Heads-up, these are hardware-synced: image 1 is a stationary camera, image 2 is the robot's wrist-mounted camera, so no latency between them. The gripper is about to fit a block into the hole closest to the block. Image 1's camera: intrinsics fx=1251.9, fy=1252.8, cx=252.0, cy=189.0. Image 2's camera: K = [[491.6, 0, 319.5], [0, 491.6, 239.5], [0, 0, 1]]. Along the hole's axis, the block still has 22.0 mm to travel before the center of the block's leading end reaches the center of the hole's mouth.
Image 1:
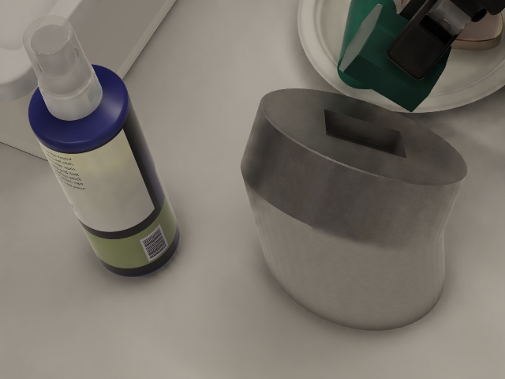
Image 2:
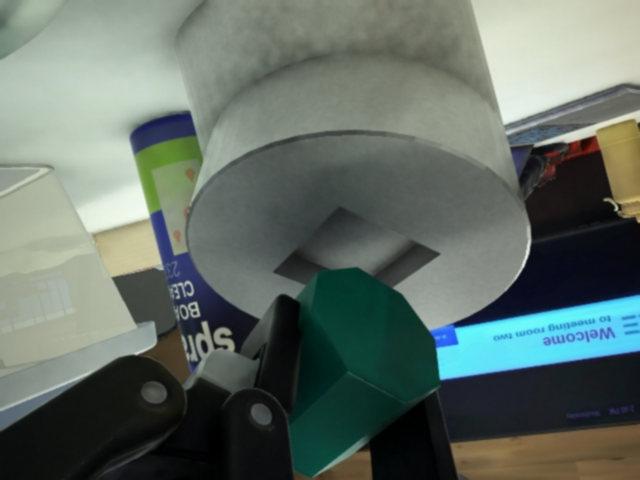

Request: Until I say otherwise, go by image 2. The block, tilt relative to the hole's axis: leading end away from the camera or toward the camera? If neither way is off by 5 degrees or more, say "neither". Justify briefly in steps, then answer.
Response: If it were straight, the block would be seen about 61° from end-on
It's seen about 43° from end-on
Its back end leans 61 - 43 = 18° toward the camera, so its leading end points away from the camera
=> Away
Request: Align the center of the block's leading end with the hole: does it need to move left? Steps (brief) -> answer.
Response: Leading end at [339, 321], hole at [353, 263]
Gap along the axis ≈ 22.0 mm
Pushed straight in, it lands at [342, 262]
Its miss has a component of 11.1 px left
Scale that way ≈ 3.03 px/mm
Offset = 11.1 / 3.03 = 3.7 mm
=> No
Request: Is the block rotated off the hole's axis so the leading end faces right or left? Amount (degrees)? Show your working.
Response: Leading end at [339, 321]
30 mm back along its center line: [330, 403]
If it were straight, that would be at [335, 422]
The difference has a component of 5.8 px left
At about 3.87 px/mm, that's 5.8 / 3.87 = 1.5 mm
Its back end leans asin(1.5 / 30) = 3° that way, so its leading end points right
=> Right, 3 degrees
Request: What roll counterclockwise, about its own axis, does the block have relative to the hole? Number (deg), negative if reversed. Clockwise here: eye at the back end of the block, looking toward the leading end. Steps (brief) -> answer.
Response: Across its leading end, its midline runs from [313, 306] to [365, 336]
Matched to the hole, that would run from [314, 306] to [365, 336]
So it's rolled about 0°
=> 0
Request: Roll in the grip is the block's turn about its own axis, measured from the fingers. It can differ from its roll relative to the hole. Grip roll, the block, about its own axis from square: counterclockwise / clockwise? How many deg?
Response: Counterclockwise, 1 degree
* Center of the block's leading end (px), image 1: [374, 90]
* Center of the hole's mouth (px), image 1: [364, 133]
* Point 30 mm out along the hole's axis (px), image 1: [383, 79]
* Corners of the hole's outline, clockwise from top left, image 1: [324, 109], [400, 131], [406, 158], [326, 134]
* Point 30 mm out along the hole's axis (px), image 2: [351, 347]
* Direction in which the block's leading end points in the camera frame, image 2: [0.11, -0.55, 0.83]
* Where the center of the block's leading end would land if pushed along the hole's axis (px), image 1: [360, 130]
